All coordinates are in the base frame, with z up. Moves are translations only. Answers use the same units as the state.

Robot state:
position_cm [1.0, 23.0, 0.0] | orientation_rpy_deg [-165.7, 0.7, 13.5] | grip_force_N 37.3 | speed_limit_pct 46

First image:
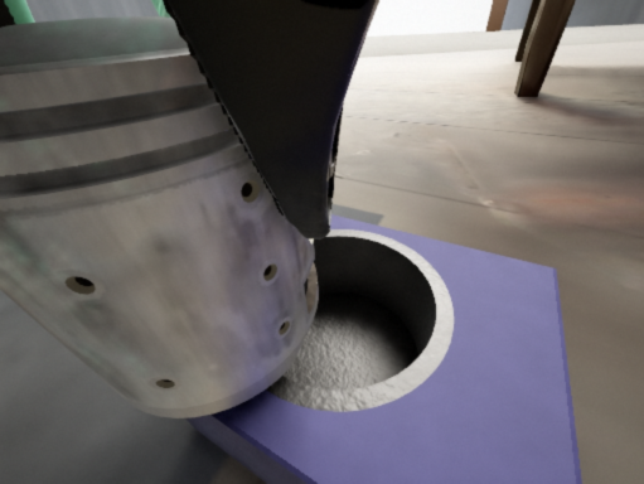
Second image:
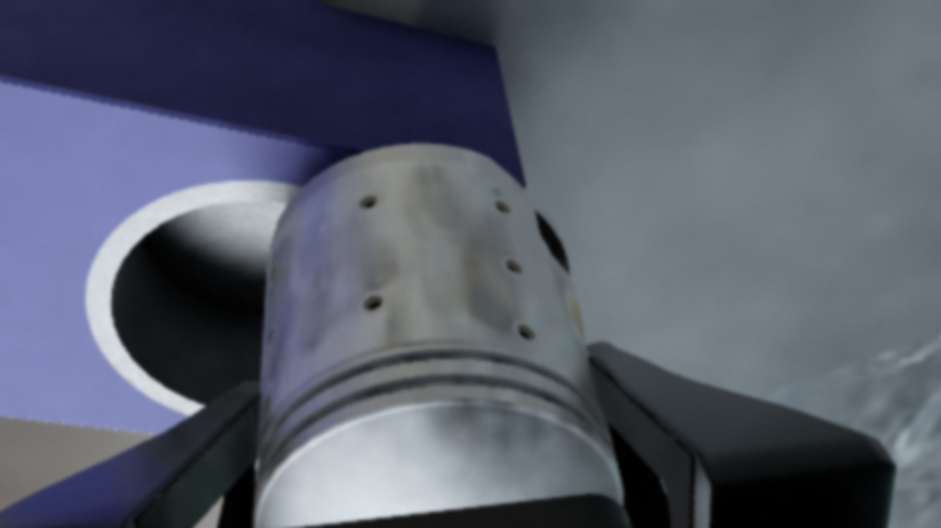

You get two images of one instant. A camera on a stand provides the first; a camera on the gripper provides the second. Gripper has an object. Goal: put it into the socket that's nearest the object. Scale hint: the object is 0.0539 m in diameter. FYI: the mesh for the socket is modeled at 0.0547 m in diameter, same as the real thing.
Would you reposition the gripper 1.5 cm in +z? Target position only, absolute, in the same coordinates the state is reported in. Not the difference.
[1.0, 23.0, 1.5]

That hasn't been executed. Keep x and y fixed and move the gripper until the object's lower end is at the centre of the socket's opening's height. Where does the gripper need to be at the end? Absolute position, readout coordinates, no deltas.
[1.0, 23.0, -0.3]
